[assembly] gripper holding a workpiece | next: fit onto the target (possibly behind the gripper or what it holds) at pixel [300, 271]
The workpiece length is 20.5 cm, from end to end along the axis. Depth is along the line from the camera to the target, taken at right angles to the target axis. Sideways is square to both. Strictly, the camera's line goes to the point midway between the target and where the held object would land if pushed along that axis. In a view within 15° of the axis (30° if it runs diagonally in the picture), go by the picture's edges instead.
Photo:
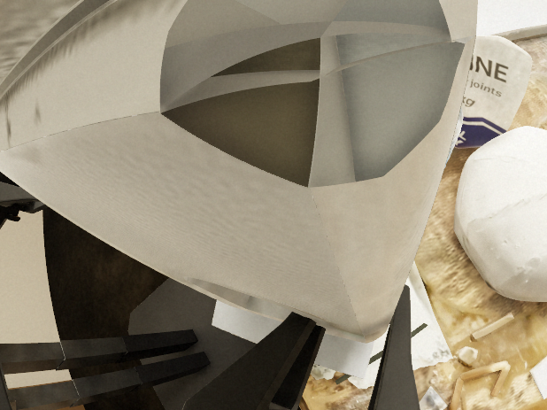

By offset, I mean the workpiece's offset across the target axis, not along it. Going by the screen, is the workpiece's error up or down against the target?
The error is up on the screen.
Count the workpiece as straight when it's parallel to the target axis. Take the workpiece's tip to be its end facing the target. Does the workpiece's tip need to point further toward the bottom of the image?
No
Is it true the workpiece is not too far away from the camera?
Yes
